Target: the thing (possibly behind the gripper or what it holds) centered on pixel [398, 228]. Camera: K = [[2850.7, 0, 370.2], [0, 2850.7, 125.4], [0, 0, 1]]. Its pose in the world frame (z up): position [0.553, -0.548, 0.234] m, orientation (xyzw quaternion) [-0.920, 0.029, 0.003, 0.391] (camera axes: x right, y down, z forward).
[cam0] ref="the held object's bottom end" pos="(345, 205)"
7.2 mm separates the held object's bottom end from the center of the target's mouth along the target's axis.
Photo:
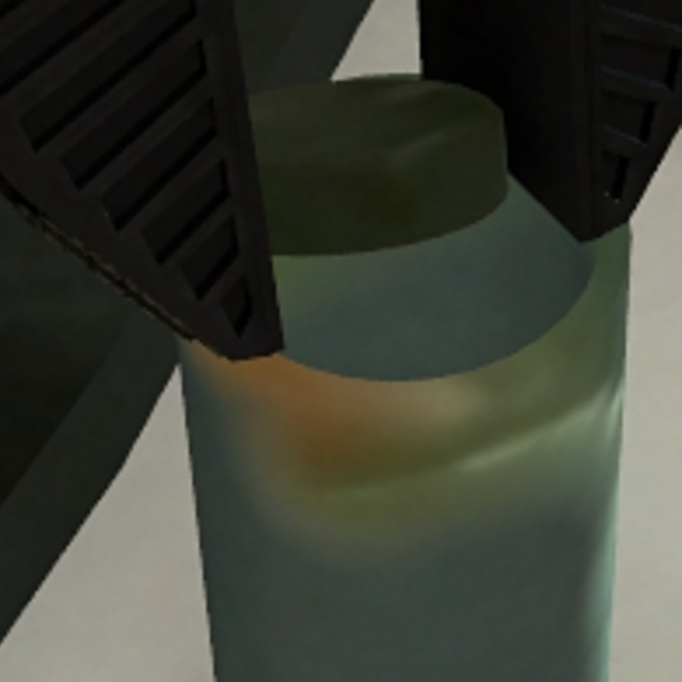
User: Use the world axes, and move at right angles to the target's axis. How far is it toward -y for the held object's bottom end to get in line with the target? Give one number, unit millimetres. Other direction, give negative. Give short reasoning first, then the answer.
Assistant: Move to the right ≈ 4.2 mm, along [1.00, -0.02, 0.00]
Move away from the viewer ≈ 4.1 mm, along [0.02, 1.00, 0.00]
y: 4.2 × -0.02 + 4.1 × 1.0 = 4.0 mm
=> -4.0

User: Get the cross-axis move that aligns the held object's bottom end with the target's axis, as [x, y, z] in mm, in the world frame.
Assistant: [4.3, 4.0, 0.0]

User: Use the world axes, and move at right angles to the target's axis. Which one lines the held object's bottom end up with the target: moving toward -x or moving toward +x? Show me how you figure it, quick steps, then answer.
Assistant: Move to the right ≈ 4.2 mm, along [1.00, -0.02, 0.00]
Move away from the viewer ≈ 4.1 mm, along [0.02, 1.00, 0.00]
x: 4.2 × 1.0 + 4.1 × 0.02 = 4.3 mm
=> +x

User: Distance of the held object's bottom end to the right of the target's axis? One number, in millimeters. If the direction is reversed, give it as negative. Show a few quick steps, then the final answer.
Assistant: Lower end at (345, 205), target at (398, 228)
Gap along the axis ≈ 7.2 mm
Pushed straight in, it lands at (348, 267)
Its miss has a component of 52.1 px to the left
Scale that way ≈ 12.33 px/mm
Offset = 52.1 / 12.33 = 4.2 mm
=> -4.2

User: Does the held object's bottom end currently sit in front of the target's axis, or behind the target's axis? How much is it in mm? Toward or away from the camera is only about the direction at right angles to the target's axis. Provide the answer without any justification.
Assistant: In front, 4.1 mm

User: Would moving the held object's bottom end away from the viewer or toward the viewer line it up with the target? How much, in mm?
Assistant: Away, 4.1 mm

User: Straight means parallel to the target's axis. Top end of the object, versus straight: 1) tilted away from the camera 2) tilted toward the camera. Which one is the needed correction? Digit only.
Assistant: 2

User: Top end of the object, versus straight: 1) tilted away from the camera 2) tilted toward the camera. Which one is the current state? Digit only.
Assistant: 1

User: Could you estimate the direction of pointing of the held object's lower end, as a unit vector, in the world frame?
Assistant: [0.04, -0.48, -0.88]

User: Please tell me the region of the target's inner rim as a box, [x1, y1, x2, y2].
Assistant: [196, 90, 600, 381]

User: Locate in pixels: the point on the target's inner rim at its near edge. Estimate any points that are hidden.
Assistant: (406, 382)

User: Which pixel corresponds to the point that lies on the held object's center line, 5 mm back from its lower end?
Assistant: (339, 144)

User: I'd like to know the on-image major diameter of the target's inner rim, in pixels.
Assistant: 405 px

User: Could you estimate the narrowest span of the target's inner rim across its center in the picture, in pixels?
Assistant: 291 px

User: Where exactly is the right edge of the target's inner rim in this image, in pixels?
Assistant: (601, 220)

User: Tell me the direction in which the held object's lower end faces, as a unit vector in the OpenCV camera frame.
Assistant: [0.09, 0.96, 0.27]

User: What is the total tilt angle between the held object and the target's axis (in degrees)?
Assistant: 29 deg

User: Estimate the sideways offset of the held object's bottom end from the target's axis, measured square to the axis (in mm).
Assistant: 5.9 mm
